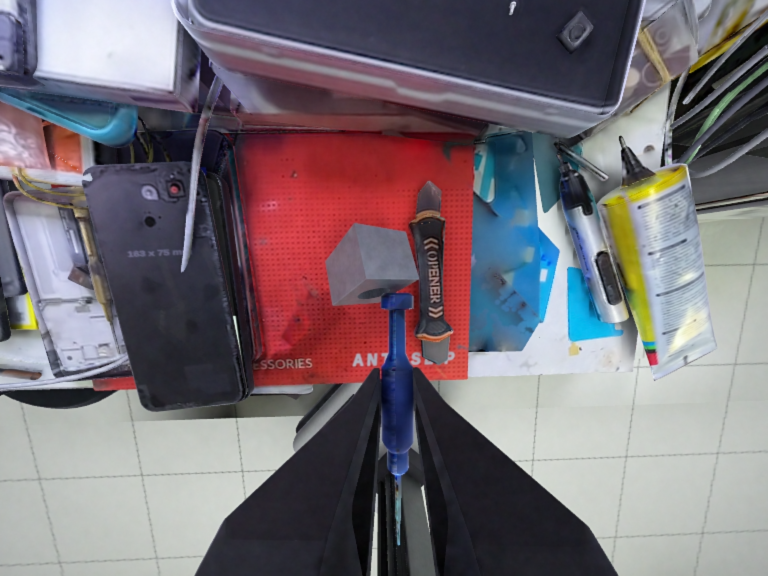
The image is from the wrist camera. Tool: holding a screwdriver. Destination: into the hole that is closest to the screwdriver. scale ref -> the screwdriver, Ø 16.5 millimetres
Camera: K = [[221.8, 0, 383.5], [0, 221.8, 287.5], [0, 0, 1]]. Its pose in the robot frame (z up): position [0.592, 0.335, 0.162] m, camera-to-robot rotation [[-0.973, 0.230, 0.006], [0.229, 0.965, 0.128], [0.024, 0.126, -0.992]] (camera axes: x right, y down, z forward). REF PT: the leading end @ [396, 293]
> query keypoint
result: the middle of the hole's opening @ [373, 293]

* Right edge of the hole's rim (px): [389, 290]
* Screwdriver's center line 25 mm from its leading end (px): [397, 343]
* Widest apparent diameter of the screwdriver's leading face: 32 px
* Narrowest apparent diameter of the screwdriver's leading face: 2 px
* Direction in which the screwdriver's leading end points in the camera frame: [0.00, -1.00, 0.09]
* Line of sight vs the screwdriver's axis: 86°
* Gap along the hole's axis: 3.2 mm
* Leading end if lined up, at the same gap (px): [374, 299]
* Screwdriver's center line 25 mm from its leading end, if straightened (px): [409, 342]
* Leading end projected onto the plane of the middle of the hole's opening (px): [395, 287]
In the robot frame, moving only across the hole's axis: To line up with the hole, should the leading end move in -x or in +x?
+x
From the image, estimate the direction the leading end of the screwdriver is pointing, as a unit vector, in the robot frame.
[-0.23, -0.95, -0.22]
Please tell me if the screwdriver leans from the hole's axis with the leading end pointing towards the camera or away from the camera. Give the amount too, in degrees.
11° towards
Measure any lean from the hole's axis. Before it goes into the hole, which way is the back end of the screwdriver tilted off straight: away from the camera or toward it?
The back end is tilted 11° away from the camera.
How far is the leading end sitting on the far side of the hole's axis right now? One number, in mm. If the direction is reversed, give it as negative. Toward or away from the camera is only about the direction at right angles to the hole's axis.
-1.9
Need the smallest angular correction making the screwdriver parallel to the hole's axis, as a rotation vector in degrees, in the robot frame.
[10, -5, 12]
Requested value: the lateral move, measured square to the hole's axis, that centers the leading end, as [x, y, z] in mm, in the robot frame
[11.7, 0.7, -1.7]
